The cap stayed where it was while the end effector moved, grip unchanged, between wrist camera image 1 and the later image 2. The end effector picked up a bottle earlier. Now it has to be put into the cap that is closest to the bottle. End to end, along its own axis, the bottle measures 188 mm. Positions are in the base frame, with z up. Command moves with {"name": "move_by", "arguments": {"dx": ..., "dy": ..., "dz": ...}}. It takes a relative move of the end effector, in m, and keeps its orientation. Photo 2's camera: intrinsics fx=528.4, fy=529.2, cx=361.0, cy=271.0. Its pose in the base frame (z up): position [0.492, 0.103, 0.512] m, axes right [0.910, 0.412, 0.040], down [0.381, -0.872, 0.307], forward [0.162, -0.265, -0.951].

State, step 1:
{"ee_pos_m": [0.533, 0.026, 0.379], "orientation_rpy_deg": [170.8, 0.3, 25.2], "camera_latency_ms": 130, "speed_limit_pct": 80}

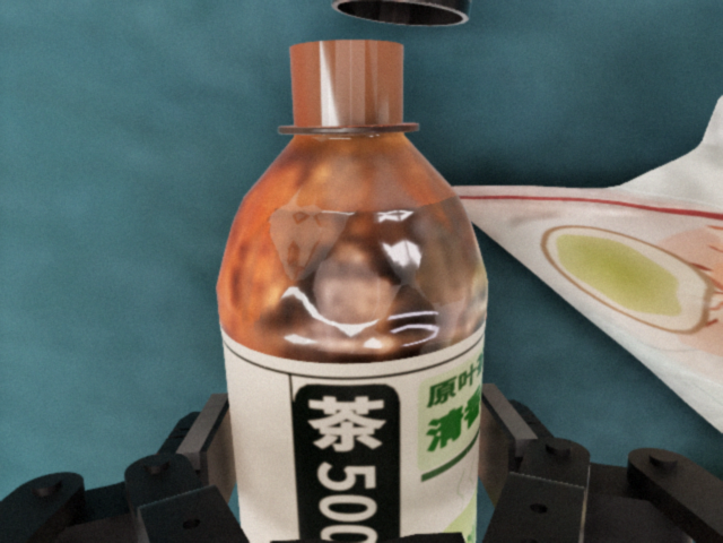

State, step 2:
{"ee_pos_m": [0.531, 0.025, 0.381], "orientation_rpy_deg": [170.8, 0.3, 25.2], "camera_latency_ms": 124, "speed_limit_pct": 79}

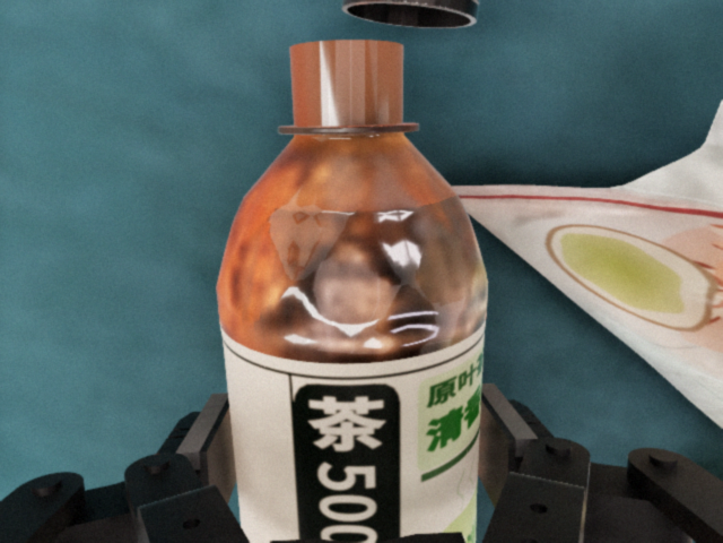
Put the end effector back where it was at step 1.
{"name": "move_by", "arguments": {"dx": 0.002, "dy": 0.001, "dz": -0.002}}
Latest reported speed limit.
79%
